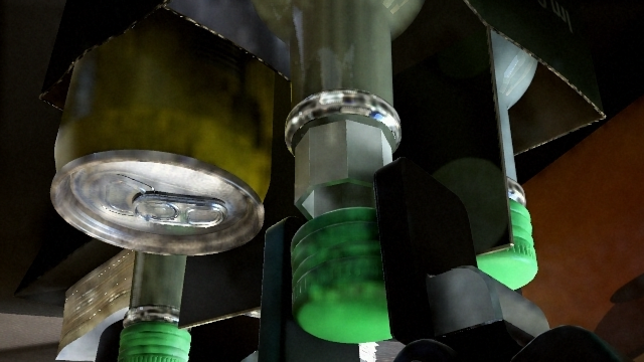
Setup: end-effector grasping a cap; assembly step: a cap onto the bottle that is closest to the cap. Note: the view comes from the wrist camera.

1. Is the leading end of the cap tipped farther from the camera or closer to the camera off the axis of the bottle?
Farther
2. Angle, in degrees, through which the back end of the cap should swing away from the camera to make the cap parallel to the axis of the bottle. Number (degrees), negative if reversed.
6
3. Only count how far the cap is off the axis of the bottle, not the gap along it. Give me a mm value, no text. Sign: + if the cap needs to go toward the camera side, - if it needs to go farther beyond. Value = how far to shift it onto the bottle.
1.5
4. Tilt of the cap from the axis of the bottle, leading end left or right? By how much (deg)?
1° left
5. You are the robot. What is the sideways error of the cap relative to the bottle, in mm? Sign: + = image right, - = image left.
+1.7 mm
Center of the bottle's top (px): (345, 205)
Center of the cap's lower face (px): (355, 239)
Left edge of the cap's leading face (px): (291, 242)
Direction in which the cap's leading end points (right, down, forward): [-0.02, -0.79, 0.61]
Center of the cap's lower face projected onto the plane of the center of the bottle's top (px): (353, 208)
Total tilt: 6°
